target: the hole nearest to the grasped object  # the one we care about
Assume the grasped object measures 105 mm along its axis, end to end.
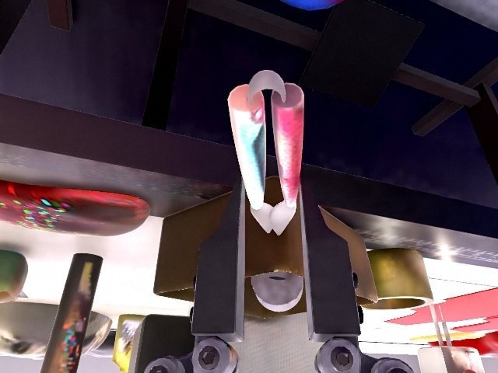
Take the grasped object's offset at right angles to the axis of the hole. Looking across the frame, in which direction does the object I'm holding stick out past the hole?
To the right.
